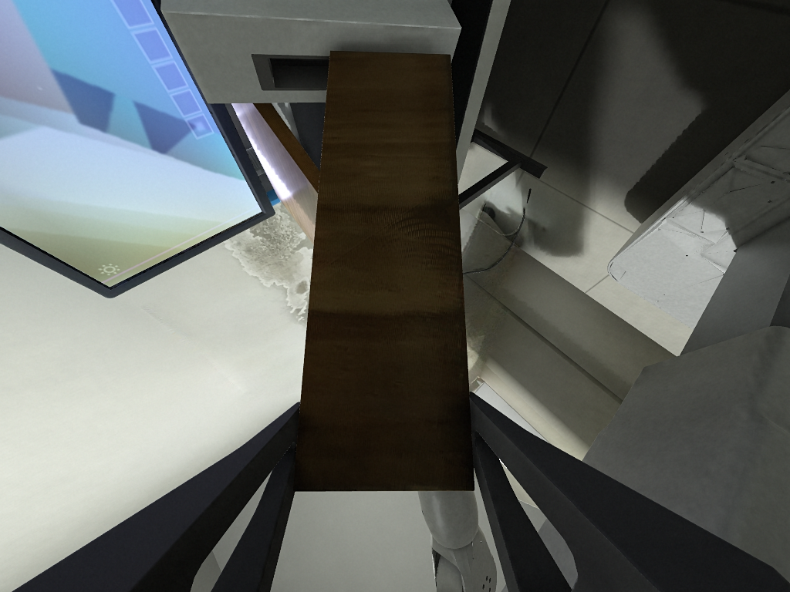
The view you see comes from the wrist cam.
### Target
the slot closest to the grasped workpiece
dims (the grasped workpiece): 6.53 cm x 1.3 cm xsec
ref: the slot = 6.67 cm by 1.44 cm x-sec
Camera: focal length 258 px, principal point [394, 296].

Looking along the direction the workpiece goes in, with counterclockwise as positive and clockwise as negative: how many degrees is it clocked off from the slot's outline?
8°
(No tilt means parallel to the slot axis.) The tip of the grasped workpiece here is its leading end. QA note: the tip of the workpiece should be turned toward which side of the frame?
Left
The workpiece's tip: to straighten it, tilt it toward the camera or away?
Away, by 2°.
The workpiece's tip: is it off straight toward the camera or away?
Toward, by 2°.
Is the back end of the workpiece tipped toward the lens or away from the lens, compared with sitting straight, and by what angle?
Away from the lens, 2°
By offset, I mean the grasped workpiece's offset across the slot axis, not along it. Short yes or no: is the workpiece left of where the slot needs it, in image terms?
No
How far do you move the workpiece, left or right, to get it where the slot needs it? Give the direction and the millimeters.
33.7 mm left
